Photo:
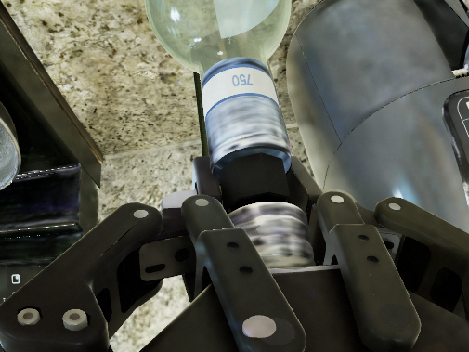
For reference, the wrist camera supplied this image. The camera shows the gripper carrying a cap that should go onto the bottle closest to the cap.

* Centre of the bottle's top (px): (258, 209)
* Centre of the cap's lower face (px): (262, 224)
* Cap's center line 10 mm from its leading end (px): (265, 252)
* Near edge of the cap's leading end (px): (259, 201)
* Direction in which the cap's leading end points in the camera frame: [0.02, -0.77, 0.64]
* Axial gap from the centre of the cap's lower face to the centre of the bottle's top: 0.0066 m
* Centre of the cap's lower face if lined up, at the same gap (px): (261, 226)
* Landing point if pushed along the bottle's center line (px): (259, 206)
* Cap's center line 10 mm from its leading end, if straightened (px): (266, 253)

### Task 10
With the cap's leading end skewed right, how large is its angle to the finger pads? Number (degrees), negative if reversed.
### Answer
0

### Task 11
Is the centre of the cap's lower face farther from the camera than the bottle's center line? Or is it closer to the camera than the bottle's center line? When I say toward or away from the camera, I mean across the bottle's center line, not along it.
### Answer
Closer

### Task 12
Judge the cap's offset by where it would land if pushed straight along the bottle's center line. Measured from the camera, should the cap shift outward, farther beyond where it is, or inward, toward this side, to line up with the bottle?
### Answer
Outward

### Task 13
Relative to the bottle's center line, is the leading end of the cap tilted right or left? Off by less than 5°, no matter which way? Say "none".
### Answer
none

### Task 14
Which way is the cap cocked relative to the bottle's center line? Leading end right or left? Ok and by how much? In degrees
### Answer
1° right

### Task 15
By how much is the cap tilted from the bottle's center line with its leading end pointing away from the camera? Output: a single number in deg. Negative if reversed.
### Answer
6

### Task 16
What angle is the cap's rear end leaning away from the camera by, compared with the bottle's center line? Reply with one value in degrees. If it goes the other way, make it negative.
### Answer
-6
